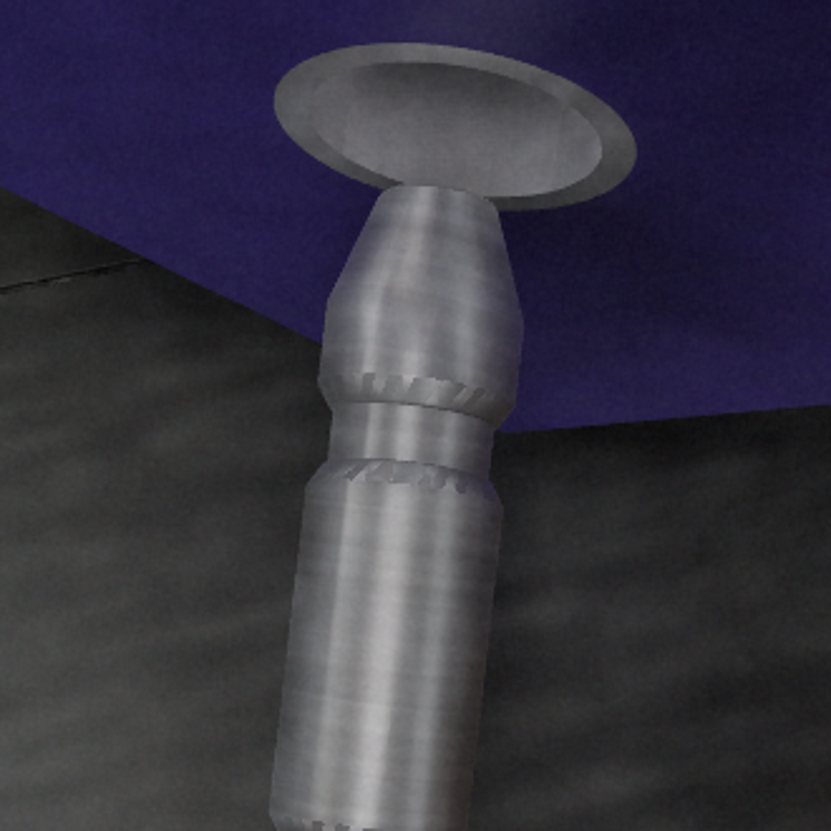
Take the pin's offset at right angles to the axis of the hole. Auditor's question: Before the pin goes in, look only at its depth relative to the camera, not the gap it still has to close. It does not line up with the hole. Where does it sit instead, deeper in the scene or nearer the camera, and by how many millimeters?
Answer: Deeper in the scene, 1.9 mm
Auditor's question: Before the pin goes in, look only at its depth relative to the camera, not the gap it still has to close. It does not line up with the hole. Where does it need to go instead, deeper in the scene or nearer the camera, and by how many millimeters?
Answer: Nearer the camera, 1.9 mm
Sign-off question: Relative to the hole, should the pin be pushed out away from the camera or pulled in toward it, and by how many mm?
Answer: In toward the camera, 1.9 mm
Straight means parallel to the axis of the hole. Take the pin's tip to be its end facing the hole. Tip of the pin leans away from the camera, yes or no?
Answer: No
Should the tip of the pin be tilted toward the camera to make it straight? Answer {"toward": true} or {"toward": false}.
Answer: {"toward": false}
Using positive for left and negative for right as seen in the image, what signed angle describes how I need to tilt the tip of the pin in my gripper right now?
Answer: -2.3°
